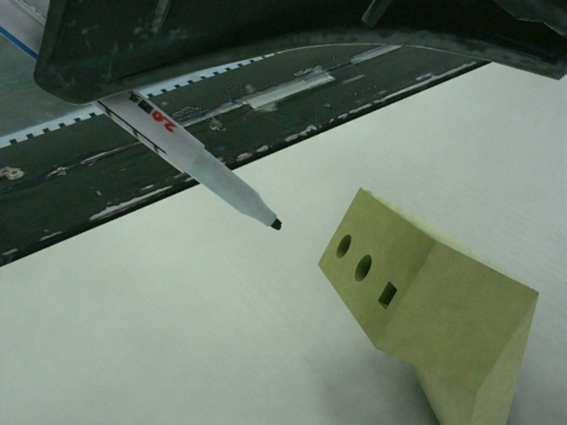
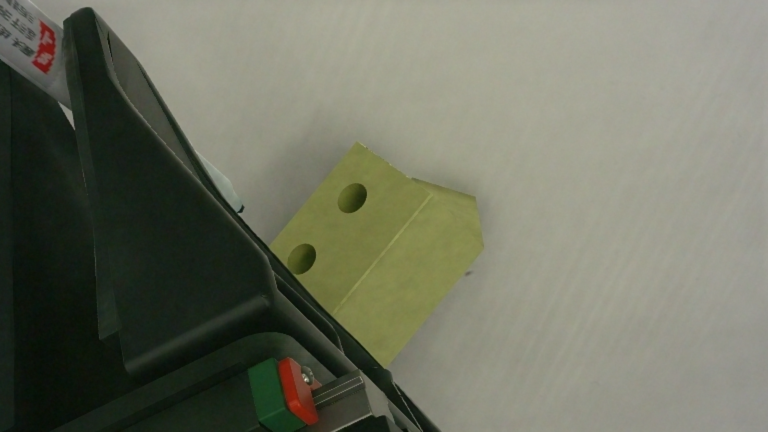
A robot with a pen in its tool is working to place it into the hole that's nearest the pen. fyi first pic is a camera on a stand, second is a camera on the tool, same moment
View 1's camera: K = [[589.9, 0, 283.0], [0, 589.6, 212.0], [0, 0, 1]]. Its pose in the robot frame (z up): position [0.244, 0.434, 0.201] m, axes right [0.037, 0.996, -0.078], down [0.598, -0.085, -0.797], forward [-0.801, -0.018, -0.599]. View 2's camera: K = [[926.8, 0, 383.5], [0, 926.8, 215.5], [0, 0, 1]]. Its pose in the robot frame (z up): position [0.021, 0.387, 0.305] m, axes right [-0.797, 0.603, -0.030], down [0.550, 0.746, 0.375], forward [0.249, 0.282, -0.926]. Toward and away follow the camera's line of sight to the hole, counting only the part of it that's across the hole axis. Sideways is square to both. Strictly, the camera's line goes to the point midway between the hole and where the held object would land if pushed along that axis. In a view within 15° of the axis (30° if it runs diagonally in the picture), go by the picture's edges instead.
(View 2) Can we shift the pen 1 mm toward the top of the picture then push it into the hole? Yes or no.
No. That move goes the wrong way. Swing the pen's rear end 12 deg to the far side, pivoting on its leading end. Move the pen 1 mm toward the bottom of the picture. Then push it straight in.
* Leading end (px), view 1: (282, 228)
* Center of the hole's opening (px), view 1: (363, 268)
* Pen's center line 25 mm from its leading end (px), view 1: (216, 177)
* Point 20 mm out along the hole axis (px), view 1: (308, 242)
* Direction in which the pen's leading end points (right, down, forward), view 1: [0.75, 0.60, 0.27]
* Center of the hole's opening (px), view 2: (301, 258)
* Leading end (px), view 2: (241, 210)
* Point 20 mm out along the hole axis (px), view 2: (259, 228)
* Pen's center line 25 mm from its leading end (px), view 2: (192, 171)
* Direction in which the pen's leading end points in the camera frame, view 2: [0.30, 0.35, 0.89]
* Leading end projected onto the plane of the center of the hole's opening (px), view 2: (303, 257)
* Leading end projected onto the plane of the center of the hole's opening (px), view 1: (362, 266)
